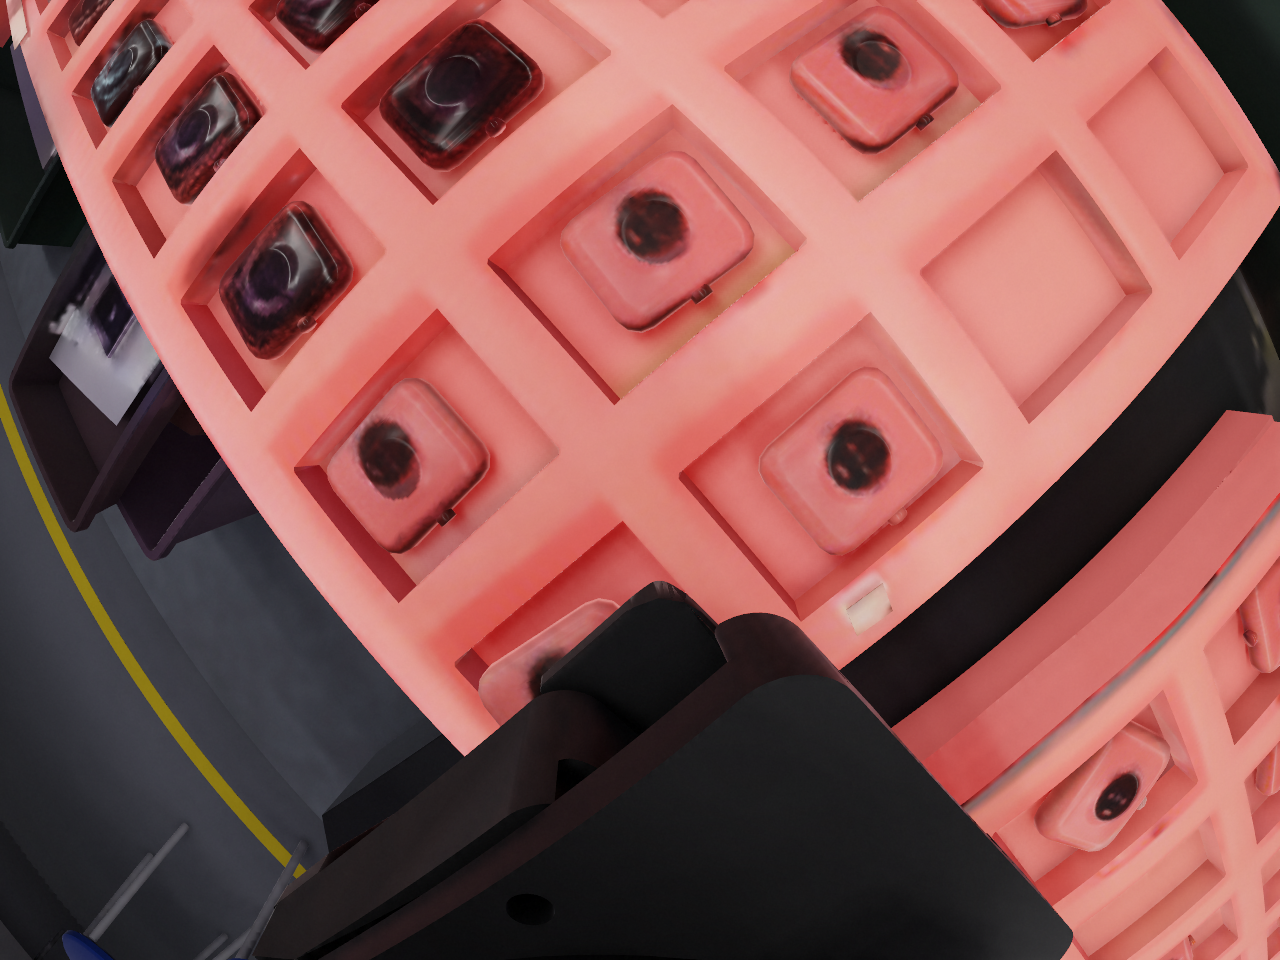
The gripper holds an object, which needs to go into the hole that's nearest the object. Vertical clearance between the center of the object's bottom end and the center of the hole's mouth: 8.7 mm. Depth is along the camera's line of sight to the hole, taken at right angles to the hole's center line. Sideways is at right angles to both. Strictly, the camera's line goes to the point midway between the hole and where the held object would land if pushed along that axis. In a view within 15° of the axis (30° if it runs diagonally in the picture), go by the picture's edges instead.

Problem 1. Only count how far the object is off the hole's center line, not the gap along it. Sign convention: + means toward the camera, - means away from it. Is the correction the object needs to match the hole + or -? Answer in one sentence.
The correction is +.

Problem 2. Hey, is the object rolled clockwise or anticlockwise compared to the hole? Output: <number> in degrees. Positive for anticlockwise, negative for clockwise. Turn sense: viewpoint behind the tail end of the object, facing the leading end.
-6

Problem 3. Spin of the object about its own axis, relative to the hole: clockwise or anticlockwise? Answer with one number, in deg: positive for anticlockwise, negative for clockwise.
-6

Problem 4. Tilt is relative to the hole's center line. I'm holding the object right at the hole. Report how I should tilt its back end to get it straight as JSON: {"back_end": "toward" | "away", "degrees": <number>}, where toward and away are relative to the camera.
{"back_end": "away", "degrees": 5}

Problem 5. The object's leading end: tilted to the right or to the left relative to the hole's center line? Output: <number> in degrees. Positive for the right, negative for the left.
-4

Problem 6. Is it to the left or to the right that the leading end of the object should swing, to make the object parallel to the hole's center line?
right

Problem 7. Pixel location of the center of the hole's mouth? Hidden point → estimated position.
(594, 666)

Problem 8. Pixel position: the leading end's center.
(580, 687)

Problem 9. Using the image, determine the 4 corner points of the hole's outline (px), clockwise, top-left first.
(451, 663), (622, 519), (749, 661), (571, 786)

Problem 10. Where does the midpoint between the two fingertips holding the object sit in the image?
(597, 704)

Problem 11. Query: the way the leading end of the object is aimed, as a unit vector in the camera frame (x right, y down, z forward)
[-0.01, -0.07, 1.00]

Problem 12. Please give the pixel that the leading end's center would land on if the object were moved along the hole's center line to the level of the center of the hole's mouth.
(586, 673)
